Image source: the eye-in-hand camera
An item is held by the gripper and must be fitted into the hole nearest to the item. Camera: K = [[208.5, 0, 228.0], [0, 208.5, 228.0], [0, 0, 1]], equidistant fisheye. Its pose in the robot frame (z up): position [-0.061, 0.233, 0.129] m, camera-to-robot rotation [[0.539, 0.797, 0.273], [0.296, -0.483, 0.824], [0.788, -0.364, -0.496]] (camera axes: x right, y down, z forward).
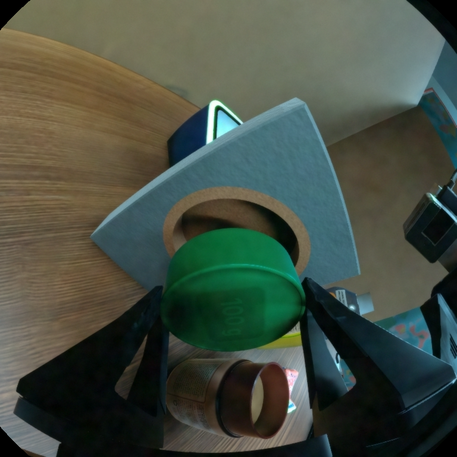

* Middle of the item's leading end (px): [230, 282]
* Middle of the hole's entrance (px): [233, 254]
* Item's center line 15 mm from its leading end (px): [232, 305]
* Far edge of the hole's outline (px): [226, 288]
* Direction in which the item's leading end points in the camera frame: [-0.05, -0.50, 0.86]
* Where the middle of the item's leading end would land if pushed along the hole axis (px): [234, 266]
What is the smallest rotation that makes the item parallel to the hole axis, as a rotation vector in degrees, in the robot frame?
[16, 3, 0]
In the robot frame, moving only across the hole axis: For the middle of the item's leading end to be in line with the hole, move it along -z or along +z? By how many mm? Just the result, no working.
+z, 5.4 mm
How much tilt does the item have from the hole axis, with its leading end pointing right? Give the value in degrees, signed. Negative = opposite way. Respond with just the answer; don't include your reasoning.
-12
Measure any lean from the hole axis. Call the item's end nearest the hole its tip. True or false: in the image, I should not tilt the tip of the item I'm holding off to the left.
True
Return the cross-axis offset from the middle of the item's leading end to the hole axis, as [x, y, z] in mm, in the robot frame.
[-8.1, -1.7, 5.4]
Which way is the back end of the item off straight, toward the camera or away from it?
Toward the camera, by 12°.
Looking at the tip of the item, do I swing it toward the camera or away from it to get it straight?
Toward
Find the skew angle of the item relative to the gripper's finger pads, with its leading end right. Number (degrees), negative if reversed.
-2
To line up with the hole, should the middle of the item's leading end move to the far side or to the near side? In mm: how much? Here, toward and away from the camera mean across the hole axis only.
Near side, 9.7 mm
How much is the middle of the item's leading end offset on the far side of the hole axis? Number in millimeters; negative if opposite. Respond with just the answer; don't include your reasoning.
+9.7
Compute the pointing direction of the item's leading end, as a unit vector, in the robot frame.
[-0.19, 0.94, -0.28]
